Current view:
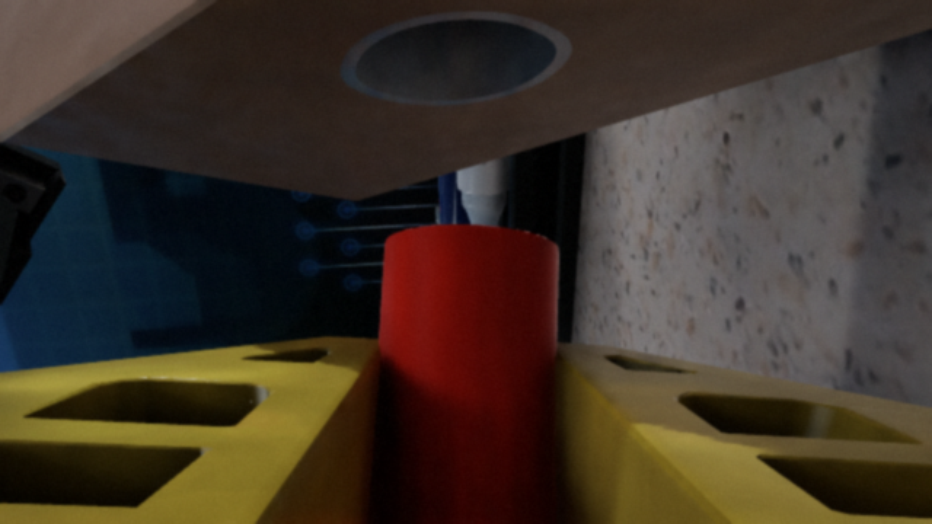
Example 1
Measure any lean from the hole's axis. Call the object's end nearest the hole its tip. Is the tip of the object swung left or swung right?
It's swung right.
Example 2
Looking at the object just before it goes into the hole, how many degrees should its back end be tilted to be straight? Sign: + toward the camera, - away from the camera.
-5°
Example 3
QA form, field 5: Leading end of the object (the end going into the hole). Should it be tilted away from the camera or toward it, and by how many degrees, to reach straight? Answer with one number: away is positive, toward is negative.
-5°
